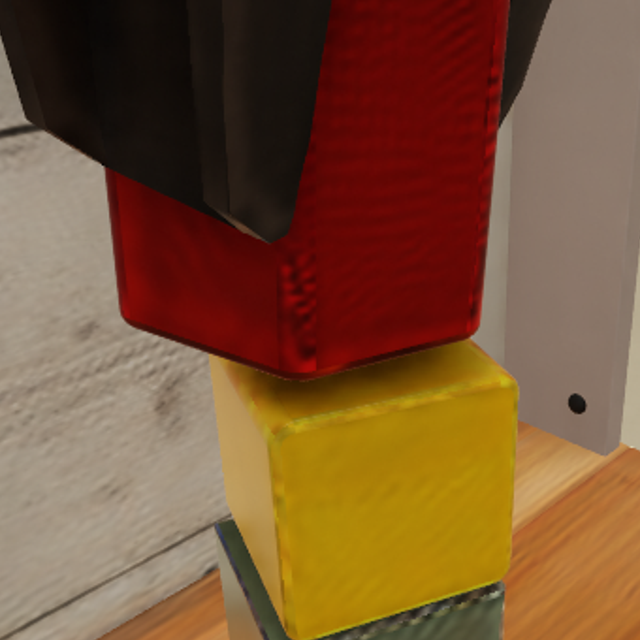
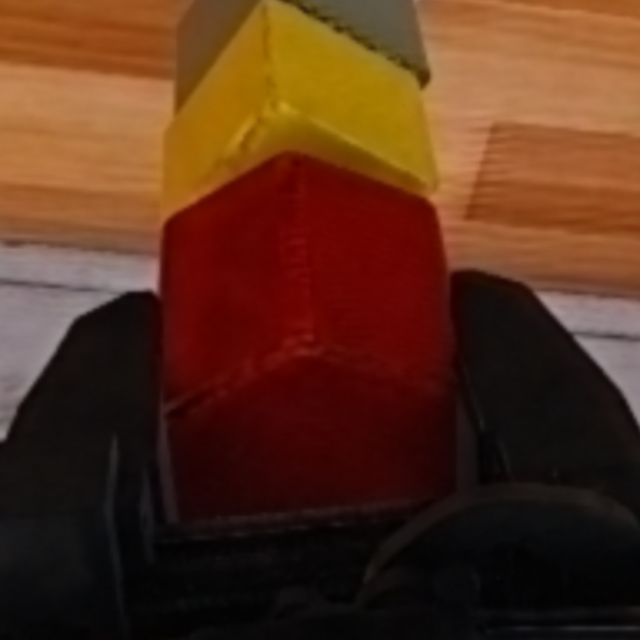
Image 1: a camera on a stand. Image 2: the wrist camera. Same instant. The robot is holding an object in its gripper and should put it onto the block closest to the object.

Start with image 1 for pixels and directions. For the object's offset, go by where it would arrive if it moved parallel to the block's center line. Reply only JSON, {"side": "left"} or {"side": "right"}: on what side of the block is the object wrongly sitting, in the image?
{"side": "left"}

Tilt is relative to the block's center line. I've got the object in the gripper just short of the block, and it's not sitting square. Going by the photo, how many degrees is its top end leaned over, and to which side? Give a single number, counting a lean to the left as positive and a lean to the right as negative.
-3°

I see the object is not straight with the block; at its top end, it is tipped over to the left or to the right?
It is tipped to the right.

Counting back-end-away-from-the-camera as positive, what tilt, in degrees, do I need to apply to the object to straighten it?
2 degrees

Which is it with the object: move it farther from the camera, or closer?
Move it closer to the camera, 3.4 mm.
